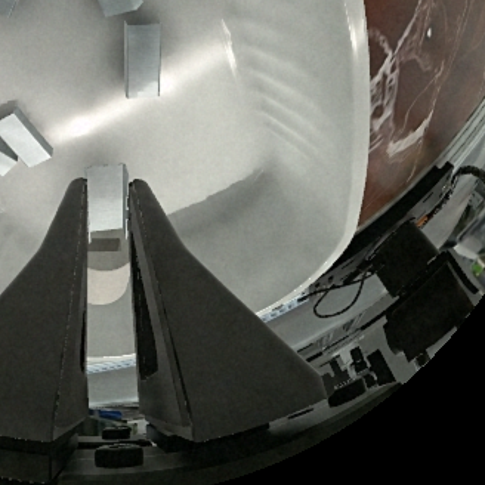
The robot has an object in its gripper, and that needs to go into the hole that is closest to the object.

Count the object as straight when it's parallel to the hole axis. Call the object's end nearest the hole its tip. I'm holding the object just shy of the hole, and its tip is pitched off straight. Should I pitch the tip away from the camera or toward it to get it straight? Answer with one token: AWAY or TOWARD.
AWAY

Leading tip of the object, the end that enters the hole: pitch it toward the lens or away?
Away

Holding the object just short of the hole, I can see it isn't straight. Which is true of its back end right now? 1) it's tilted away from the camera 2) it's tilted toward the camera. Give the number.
1

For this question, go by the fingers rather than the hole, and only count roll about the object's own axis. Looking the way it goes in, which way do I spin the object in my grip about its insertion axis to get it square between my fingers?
Clockwise

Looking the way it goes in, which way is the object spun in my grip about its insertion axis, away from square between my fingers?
Counterclockwise

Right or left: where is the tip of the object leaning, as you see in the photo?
right

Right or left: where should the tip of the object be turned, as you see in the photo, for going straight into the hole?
left

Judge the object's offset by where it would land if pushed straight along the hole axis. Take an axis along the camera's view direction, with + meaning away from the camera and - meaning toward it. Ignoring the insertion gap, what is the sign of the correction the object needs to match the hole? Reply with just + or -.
+

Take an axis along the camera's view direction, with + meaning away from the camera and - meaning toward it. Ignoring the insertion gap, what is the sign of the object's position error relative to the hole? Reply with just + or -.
-

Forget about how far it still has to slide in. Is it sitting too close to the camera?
Yes
